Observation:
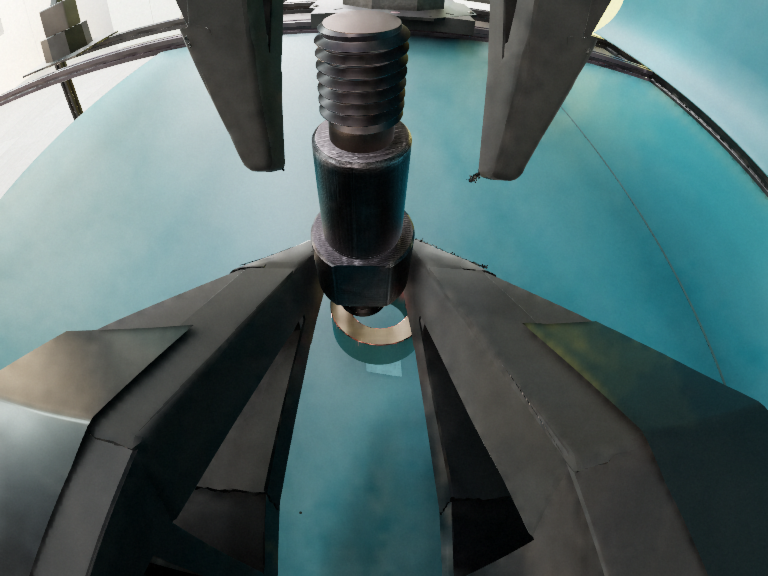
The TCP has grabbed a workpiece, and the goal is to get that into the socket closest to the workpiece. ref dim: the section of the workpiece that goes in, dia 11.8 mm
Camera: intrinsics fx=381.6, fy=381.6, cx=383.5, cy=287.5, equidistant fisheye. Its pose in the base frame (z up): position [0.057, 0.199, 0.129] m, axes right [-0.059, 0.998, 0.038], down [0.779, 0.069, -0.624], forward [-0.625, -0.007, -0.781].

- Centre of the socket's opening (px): (379,302)
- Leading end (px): (362,298)
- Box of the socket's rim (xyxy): [349, 279, 409, 328]
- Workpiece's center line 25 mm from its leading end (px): (361,233)
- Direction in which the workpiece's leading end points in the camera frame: [-0.04, 0.52, 0.85]
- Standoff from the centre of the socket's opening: 0.0020 m
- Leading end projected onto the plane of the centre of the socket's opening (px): (362,302)
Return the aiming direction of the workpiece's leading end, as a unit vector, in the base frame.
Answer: [-0.12, -0.01, -0.99]
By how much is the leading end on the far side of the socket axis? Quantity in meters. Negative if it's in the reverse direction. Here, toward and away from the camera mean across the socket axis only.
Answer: -0.0001
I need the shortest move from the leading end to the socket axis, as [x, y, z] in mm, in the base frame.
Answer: [-0.4, 4.2, 0.0]
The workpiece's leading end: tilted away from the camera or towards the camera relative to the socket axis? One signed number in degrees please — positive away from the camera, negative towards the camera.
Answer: 7
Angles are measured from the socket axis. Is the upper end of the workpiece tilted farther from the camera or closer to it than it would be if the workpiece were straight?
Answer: closer
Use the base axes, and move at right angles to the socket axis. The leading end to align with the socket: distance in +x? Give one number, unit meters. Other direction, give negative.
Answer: -0.0004
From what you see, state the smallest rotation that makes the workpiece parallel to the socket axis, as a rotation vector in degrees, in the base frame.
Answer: [0, -7, 0]
